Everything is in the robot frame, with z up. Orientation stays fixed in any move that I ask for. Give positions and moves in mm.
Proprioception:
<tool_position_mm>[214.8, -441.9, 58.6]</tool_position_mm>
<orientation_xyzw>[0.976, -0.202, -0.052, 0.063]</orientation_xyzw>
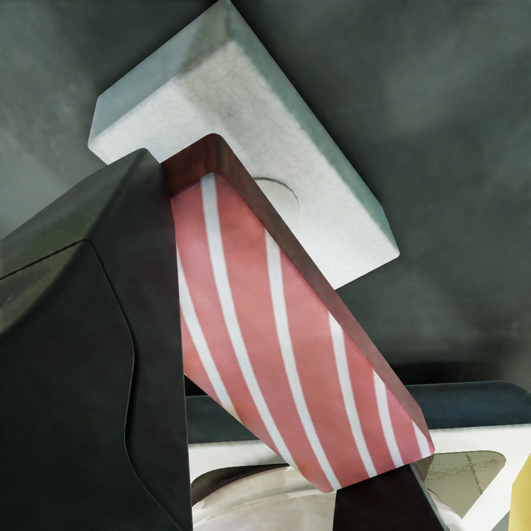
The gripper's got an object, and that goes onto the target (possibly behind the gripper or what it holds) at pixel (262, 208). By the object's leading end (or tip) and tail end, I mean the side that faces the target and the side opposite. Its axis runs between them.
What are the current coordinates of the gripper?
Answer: [214.8, -441.9, 58.6]
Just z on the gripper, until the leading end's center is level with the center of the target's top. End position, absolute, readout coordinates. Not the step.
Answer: [214.8, -441.9, 20.7]
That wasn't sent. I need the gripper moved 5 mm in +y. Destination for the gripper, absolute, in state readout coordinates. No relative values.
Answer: [214.8, -436.9, 58.6]
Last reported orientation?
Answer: [0.976, -0.202, -0.052, 0.063]
